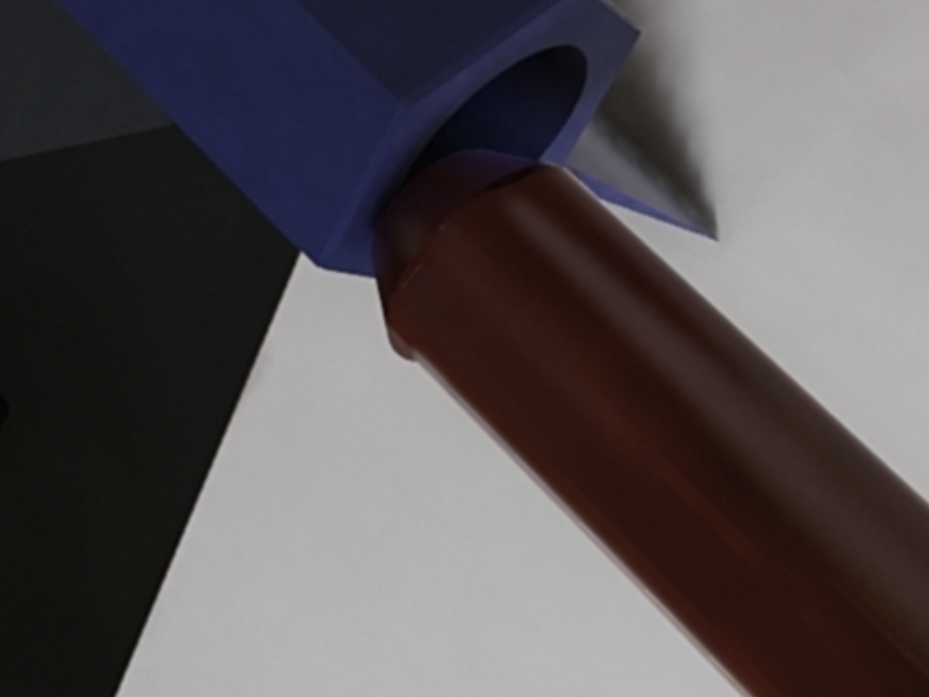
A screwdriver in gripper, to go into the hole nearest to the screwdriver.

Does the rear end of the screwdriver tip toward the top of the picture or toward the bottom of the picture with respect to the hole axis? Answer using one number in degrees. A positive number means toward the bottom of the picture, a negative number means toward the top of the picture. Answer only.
-1
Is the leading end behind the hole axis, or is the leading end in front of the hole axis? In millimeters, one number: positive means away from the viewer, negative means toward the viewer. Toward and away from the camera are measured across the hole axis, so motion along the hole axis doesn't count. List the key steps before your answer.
Leading end at (429, 205), hole at (492, 145)
Gap along the axis ≈ 1.0 mm
Pushed straight in, it lands at (418, 195)
Its miss has a component of 16.4 px toward the viewer
Scale that way ≈ 5.88 px/mm
Offset = 16.4 / 5.88 = 2.8 mm
So: -2.8
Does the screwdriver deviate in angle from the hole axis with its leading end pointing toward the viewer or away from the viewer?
away
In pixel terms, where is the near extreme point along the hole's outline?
(458, 107)
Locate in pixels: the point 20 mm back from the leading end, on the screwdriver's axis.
(647, 418)
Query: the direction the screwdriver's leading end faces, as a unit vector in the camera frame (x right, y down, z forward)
[-0.70, -0.59, 0.40]
